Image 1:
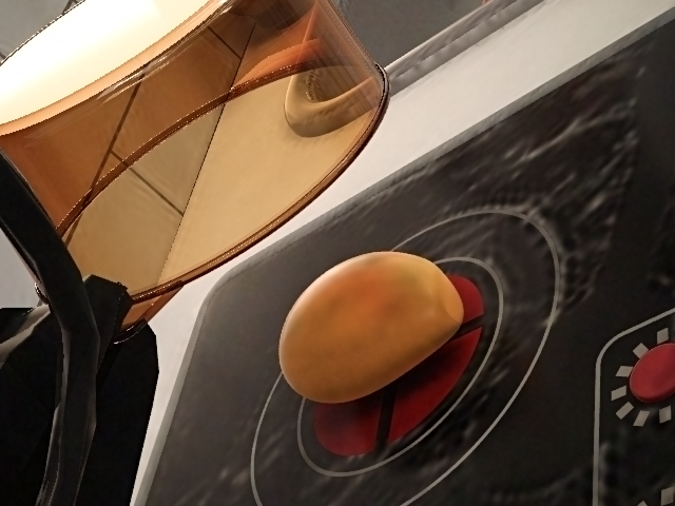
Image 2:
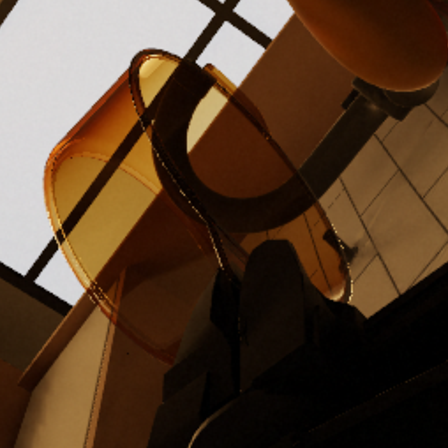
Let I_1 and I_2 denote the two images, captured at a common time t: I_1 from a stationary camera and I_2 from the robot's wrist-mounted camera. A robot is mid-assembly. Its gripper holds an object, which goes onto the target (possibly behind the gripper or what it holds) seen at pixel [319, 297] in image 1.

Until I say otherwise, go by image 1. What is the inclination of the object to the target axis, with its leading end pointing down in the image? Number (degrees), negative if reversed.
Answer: 13.4

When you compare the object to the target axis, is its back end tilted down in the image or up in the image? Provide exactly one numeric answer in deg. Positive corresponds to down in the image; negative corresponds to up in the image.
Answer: -13.4

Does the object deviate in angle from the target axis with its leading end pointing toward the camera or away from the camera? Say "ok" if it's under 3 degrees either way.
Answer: ok

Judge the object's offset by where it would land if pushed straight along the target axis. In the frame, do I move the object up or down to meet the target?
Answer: down

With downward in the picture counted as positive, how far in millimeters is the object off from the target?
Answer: -3.1 mm

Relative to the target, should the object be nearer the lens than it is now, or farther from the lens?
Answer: Farther

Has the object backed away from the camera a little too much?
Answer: No

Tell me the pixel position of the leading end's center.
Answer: (211, 179)

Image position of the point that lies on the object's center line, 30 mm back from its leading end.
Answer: (131, 60)

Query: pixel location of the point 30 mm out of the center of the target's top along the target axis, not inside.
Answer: (224, 211)

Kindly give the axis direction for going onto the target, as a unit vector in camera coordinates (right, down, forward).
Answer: [0.66, 0.62, 0.42]

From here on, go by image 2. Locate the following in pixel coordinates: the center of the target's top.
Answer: (345, 66)

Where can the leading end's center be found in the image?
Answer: (248, 171)

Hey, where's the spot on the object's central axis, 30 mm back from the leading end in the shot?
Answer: (167, 237)

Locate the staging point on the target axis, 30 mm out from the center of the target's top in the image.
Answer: (275, 157)

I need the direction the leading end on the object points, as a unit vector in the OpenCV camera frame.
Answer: [0.74, -0.62, -0.26]

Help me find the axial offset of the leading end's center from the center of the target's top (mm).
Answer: 37.3 mm

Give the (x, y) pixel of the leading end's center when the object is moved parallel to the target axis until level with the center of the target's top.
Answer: (335, 58)

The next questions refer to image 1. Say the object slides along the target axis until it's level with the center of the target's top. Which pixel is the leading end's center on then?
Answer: (330, 288)
